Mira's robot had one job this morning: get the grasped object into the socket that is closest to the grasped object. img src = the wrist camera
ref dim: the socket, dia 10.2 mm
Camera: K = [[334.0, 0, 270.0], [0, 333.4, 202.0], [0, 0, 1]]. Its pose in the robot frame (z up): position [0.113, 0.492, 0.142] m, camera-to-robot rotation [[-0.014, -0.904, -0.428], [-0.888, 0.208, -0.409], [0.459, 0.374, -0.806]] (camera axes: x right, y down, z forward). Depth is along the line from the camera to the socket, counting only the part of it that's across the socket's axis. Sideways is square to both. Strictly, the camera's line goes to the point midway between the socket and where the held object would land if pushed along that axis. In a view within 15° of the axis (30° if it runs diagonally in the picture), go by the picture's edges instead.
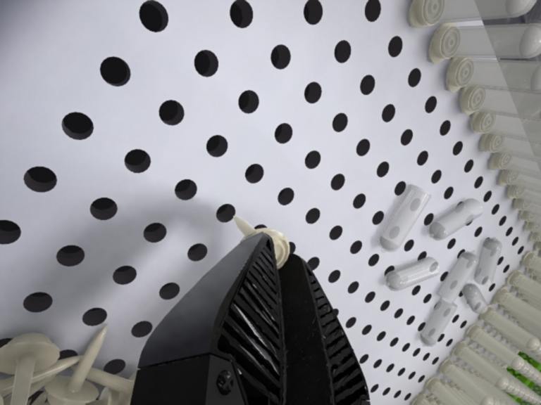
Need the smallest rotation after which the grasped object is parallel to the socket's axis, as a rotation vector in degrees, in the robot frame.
[-1, 0, 0]
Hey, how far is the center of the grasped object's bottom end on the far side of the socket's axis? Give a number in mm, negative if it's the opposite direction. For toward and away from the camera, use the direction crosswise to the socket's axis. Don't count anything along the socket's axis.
-2.2
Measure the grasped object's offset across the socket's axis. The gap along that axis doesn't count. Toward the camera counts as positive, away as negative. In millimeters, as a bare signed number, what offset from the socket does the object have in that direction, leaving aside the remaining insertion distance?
2.2
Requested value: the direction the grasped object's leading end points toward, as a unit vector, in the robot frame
[0.00, 0.02, -1.00]
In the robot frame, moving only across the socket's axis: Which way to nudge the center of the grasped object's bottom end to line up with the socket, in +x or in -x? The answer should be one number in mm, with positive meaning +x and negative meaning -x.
-2.8
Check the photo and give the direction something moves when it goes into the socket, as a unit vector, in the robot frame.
[0.00, 0.00, -1.00]
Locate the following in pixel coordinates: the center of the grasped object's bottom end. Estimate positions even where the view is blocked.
(232, 215)
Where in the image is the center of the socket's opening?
(225, 213)
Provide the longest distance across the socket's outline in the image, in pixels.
20
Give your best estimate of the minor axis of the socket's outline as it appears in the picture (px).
17
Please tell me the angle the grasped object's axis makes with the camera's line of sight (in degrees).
34
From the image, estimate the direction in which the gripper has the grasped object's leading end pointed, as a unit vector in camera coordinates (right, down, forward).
[-0.47, -0.37, 0.80]
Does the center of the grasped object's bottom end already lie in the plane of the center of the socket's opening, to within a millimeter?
No
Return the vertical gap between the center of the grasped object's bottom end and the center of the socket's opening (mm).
9.2
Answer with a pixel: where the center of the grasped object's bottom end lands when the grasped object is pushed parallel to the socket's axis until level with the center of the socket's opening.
(226, 208)
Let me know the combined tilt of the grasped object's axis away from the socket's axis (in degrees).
1
